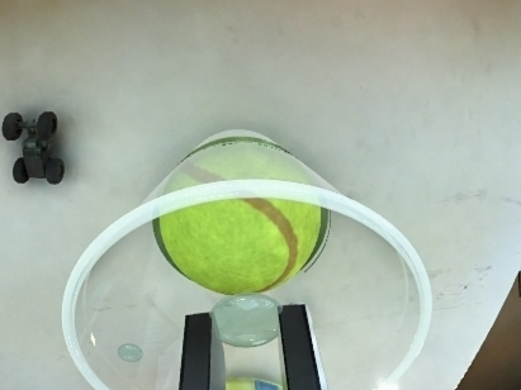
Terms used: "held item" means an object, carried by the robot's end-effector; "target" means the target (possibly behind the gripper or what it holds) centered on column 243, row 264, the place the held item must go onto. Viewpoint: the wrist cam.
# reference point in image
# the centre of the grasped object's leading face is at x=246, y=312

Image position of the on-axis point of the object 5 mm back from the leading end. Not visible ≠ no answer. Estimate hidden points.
x=247, y=327

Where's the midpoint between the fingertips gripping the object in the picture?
x=249, y=332

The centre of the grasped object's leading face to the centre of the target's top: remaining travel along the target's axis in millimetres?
26.1 mm

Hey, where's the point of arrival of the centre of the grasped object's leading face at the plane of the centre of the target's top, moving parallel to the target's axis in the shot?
x=242, y=255

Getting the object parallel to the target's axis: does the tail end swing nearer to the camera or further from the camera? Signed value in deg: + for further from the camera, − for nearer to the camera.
-8

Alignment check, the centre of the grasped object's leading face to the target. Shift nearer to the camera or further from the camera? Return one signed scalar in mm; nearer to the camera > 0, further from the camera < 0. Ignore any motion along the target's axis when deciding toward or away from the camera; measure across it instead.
-3.7

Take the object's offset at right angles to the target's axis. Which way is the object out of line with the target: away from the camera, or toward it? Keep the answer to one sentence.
It is out of line toward the camera.
